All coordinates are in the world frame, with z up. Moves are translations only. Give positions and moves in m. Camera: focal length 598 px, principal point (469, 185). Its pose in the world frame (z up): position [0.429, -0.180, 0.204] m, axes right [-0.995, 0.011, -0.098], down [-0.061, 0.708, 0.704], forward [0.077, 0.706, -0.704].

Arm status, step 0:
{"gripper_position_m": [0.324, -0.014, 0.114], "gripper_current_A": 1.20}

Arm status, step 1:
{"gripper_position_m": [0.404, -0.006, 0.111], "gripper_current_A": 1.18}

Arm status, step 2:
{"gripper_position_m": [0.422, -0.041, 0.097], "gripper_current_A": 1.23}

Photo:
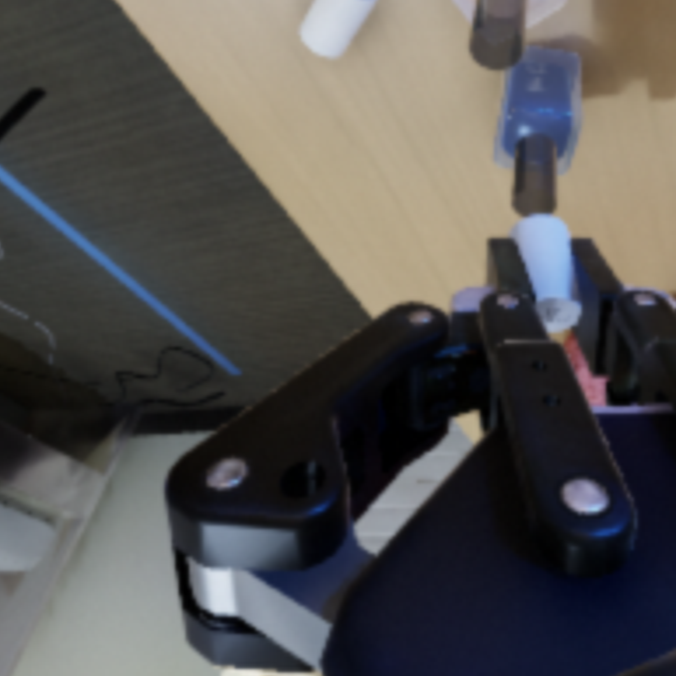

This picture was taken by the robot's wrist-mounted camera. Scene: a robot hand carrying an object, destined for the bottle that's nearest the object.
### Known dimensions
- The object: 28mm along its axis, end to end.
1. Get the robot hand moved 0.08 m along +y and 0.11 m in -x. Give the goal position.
[0.312, 0.039, 0.097]
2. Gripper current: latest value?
1.23 A
